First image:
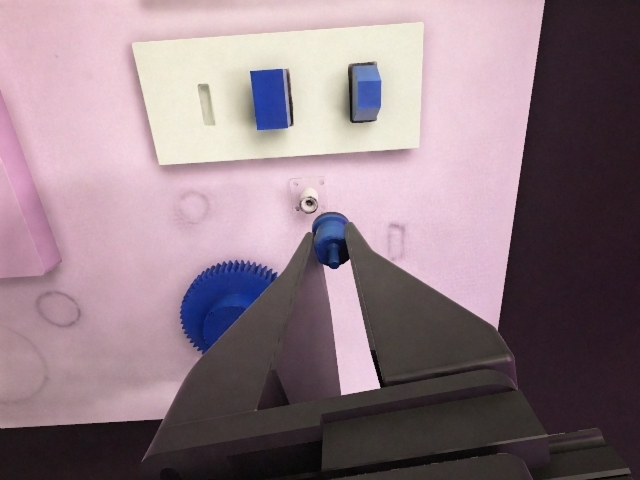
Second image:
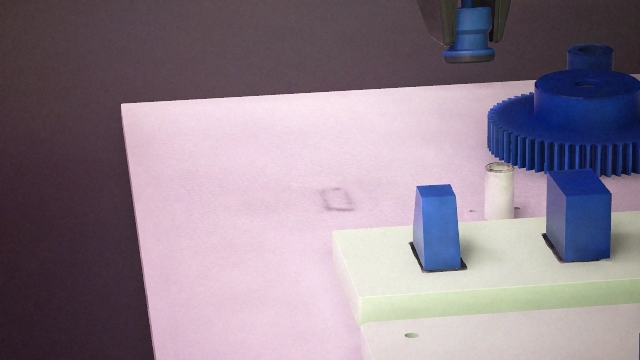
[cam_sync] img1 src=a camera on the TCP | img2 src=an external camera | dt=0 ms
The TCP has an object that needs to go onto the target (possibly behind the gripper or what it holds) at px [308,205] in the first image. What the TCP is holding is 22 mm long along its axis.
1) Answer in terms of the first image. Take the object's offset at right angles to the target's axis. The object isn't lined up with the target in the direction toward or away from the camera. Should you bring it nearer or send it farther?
Farther
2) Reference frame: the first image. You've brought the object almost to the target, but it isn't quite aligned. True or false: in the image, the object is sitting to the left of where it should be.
False
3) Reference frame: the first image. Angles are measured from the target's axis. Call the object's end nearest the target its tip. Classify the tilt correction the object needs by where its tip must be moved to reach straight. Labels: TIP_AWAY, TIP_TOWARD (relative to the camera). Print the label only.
TIP_AWAY
